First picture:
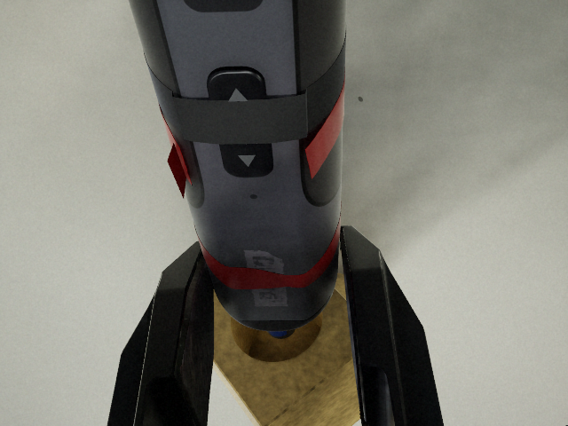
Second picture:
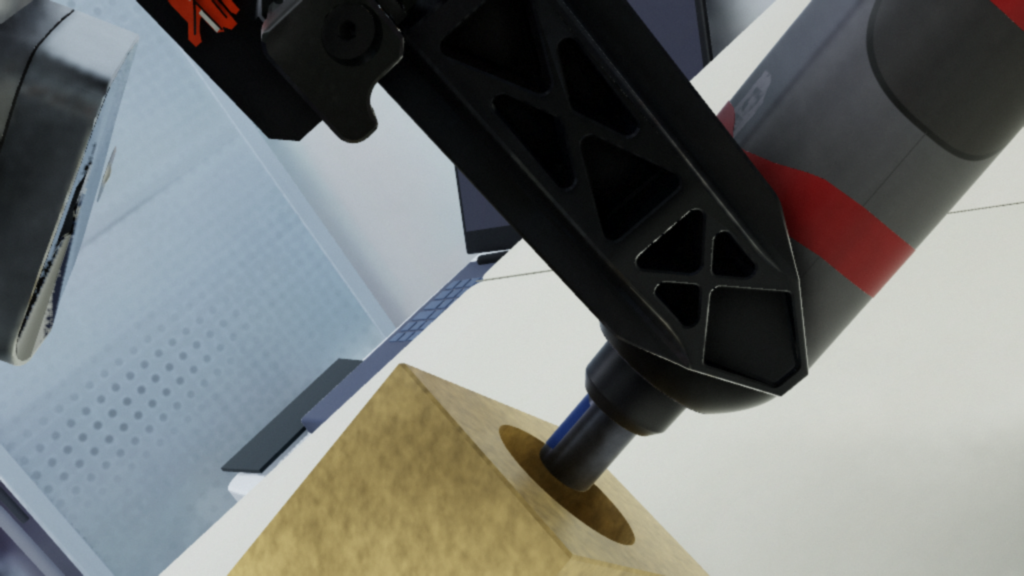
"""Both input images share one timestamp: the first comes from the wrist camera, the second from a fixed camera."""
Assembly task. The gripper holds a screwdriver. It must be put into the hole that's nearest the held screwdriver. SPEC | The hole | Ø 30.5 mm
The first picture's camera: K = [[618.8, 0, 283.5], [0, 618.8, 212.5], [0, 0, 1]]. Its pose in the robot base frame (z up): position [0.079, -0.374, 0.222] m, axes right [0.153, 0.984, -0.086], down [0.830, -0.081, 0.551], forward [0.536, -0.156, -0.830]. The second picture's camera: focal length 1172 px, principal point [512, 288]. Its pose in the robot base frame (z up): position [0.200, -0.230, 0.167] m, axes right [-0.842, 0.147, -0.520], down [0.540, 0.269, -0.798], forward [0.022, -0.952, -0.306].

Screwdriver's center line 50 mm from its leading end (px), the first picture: [271, 239]
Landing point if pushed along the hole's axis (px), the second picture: [556, 479]

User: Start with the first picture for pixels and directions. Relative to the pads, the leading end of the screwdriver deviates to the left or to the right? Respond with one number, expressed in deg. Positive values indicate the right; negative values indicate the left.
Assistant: -3

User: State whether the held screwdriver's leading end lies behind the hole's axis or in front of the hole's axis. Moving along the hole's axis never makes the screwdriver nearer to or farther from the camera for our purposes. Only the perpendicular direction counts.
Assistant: In front

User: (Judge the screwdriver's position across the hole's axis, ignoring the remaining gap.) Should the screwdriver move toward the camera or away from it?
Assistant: away
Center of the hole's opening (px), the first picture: [276, 318]
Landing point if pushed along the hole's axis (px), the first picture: [281, 326]
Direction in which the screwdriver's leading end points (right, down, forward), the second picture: [-0.61, 0.75, 0.25]
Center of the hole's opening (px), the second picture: [567, 483]
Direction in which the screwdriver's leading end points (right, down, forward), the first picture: [0.05, 0.58, 0.82]
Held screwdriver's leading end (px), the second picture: [562, 471]
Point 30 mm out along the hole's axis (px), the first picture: [257, 269]
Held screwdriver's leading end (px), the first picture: [280, 324]

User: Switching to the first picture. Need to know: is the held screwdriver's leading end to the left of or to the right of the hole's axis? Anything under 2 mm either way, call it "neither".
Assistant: neither

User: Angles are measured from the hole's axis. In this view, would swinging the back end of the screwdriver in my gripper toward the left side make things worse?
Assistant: No

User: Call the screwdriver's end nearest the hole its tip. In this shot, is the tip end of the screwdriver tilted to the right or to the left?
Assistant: It's tilted to the left.

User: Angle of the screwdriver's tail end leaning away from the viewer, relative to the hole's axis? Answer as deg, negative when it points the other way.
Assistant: -5

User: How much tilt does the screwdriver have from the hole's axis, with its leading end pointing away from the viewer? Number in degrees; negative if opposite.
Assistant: 5

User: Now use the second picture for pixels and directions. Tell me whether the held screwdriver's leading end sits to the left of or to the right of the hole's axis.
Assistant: Left

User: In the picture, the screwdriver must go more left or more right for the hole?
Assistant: More right
